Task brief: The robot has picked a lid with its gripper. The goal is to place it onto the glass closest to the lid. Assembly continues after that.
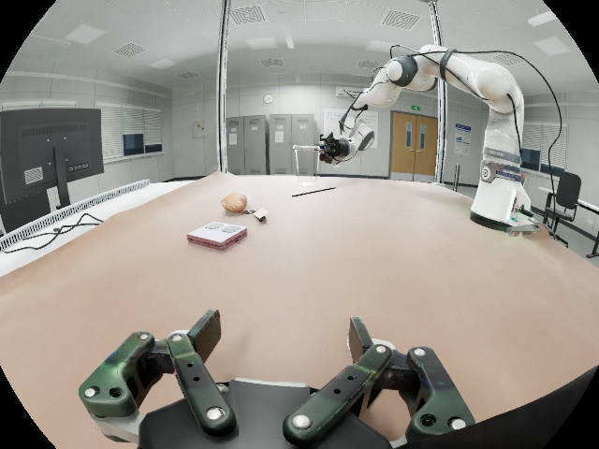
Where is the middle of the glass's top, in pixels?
(307, 149)
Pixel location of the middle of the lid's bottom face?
(306, 148)
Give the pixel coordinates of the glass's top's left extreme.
(295, 149)
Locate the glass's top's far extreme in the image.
(307, 149)
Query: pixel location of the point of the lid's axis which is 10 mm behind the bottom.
(306, 146)
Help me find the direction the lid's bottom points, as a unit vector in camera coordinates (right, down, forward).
[-0.02, 0.94, 0.35]
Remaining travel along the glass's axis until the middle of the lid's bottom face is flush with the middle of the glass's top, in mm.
Hard to tell at this size: probably 0 to 40 mm. A closer look would settle it.
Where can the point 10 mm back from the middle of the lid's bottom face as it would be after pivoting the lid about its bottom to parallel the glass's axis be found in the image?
(306, 146)
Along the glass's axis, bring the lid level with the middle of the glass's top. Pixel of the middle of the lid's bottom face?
(306, 149)
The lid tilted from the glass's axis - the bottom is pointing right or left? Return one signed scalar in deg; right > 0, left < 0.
-1
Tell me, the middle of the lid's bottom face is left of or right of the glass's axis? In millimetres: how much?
Hard to tell from this view: probably between 12.0 mm left and 5.0 mm right. A closer look or another angle would help.
